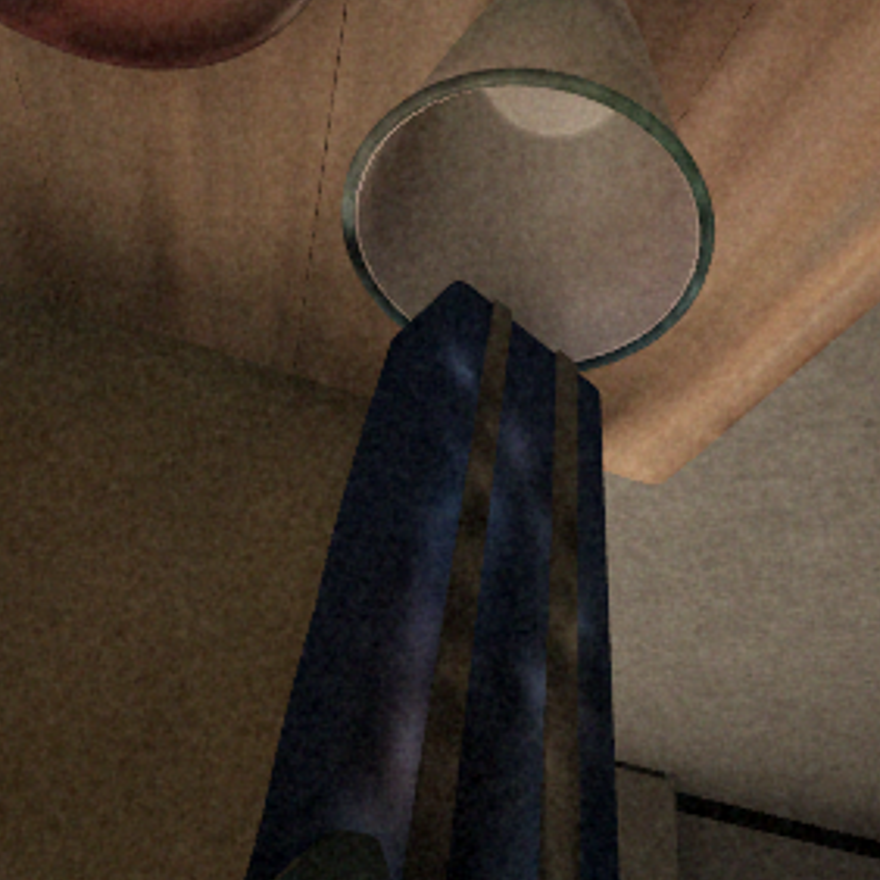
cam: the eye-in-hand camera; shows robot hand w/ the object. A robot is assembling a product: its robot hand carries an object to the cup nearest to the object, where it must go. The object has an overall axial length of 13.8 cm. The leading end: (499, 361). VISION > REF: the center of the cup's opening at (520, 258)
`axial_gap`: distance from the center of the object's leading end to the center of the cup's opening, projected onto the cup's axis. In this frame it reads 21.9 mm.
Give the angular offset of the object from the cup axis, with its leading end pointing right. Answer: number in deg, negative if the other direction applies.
-2
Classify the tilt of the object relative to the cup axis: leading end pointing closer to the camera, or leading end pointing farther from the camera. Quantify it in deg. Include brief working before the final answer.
Leading end at (499, 361)
50 mm back along its center line: (480, 502)
If it were straight, that would be at (471, 516)
The difference has a component of 13.4 px closer to the camera
At about 2.01 px/mm, that's 13.4 / 2.01 = 6.7 mm
Its tail end leans asin(6.7 / 50) = 8° that way, so its leading end points farther from the camera
Answer: farther, 8°
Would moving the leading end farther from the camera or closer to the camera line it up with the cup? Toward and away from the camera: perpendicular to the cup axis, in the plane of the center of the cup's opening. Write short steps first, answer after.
Leading end at (499, 361), cup at (520, 258)
Gap along the axis ≈ 21.9 mm
Pushed straight in, it lands at (508, 309)
Its miss has a component of 52.3 px farther from the camera
Scale that way ≈ 2.53 px/mm
Offset = 52.3 / 2.53 = 20.7 mm
Answer: closer
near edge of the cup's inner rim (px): (550, 88)
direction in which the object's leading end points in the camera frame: [0.11, -0.68, 0.73]
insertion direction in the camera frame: [0.15, -0.76, 0.63]
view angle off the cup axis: 40°
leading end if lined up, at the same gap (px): (510, 311)
